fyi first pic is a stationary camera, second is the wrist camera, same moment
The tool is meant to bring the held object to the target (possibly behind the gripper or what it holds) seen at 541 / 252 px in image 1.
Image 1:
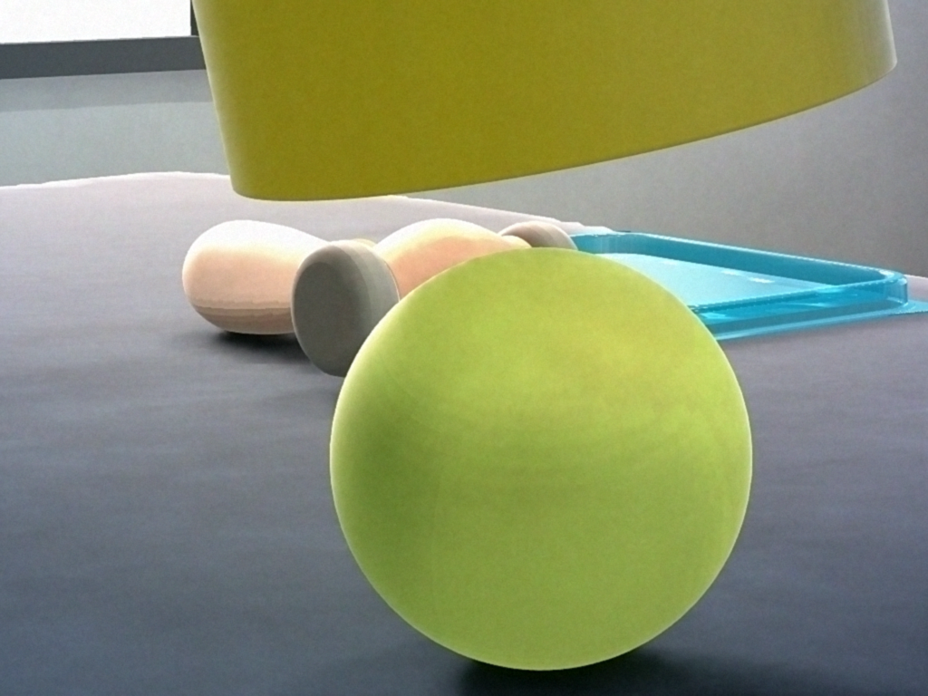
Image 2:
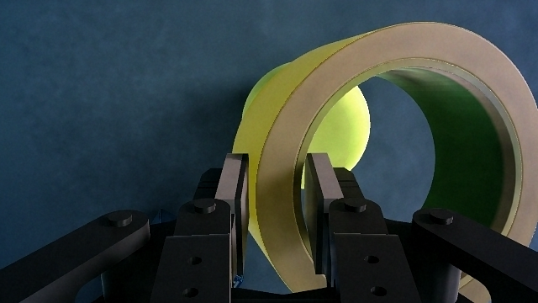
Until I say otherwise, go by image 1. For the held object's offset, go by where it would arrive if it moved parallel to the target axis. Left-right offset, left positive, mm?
-3.0 mm
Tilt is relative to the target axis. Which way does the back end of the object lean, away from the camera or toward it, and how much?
Toward the camera, 2 degrees.
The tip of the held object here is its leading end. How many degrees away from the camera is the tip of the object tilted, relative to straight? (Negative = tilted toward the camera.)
2°
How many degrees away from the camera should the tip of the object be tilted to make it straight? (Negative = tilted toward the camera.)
-2°
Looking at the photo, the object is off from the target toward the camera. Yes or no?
No
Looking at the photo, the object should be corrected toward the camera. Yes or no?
Yes
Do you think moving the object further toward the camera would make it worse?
No
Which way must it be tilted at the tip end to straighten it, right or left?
left
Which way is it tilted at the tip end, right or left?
right
